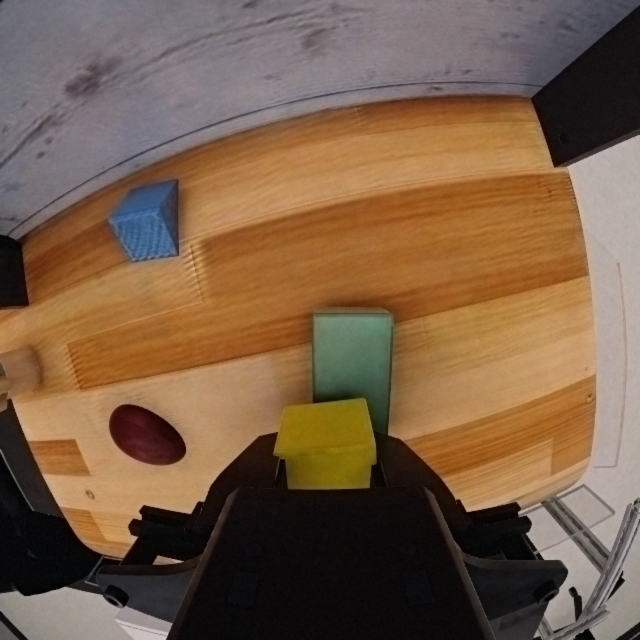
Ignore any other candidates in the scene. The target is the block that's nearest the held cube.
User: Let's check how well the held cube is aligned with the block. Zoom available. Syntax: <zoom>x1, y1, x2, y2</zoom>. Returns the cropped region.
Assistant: <zoom>190, 270, 530, 610</zoom>
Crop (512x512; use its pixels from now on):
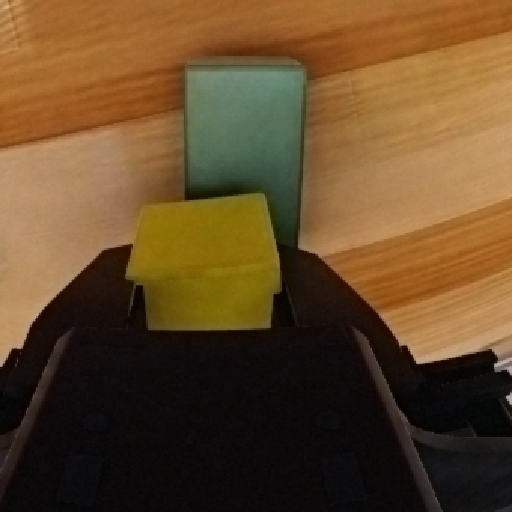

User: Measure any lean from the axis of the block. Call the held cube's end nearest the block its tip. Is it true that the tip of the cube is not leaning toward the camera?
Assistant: No

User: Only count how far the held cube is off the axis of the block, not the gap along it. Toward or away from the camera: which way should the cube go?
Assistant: Toward the camera

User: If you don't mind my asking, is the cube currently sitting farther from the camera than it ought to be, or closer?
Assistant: farther

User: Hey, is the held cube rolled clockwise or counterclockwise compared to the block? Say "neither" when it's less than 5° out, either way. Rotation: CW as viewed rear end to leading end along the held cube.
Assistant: Counterclockwise

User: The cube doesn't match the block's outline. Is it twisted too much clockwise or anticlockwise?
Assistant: anticlockwise

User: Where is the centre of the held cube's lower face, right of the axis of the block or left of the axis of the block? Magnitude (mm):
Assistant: Left, 9.4 mm

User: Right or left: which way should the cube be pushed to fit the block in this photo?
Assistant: It should be pushed to the right.

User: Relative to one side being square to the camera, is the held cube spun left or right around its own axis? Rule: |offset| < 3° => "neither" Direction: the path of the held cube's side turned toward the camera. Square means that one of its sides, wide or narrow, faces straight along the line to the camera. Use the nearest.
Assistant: Left
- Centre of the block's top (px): [244, 188]
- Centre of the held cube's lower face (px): [209, 248]
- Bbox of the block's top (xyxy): [182, 65, 308, 292]
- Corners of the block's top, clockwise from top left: [182, 65], [308, 65], [295, 290], [185, 292]
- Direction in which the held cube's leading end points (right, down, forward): [0.02, -0.25, 0.97]
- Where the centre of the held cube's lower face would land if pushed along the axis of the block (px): [210, 240]
